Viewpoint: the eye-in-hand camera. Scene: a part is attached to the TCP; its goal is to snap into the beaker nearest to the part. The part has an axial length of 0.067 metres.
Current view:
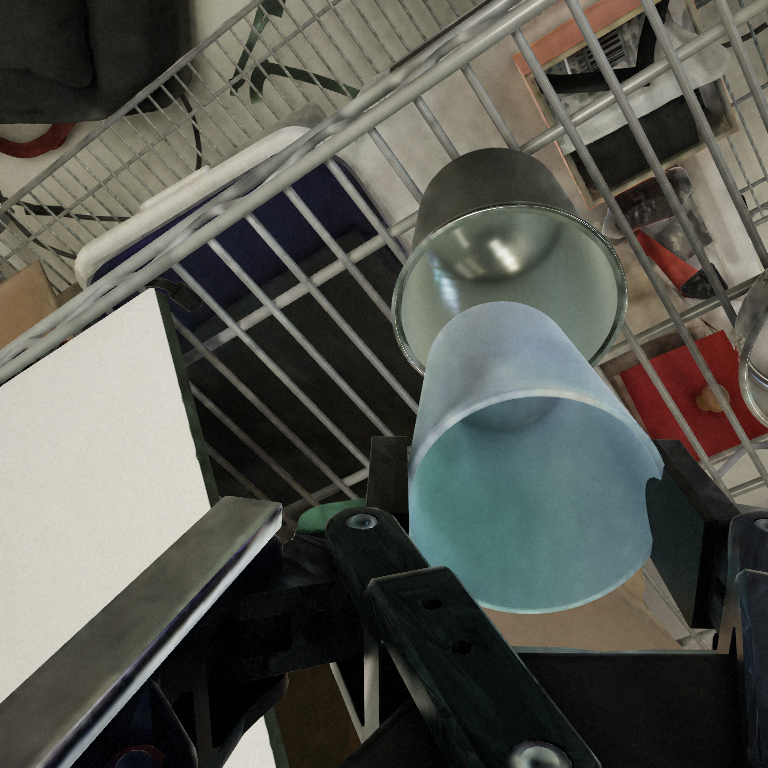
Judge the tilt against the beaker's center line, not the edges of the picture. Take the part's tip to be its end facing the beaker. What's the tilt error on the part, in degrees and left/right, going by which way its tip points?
3° left
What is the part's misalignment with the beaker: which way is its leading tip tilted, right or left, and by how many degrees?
Left, 3 degrees
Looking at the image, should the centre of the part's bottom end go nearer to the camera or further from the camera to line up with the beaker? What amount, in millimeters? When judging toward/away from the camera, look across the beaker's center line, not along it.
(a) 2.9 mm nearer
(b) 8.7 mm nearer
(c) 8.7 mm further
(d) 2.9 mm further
c
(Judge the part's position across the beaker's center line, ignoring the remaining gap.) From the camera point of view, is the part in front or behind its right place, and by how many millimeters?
In front, 8.7 mm
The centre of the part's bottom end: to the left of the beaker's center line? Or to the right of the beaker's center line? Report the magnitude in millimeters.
Left, 5.4 mm
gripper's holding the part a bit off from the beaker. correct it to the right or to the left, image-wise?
to the right
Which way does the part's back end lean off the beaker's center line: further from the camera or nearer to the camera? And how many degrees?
Nearer, 13 degrees
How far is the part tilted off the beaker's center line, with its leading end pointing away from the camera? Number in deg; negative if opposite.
13
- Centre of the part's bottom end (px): (498, 368)
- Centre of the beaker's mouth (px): (508, 313)
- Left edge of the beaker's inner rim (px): (398, 332)
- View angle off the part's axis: 25 degrees
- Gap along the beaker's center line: 39.1 mm
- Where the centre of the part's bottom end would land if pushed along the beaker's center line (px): (487, 293)
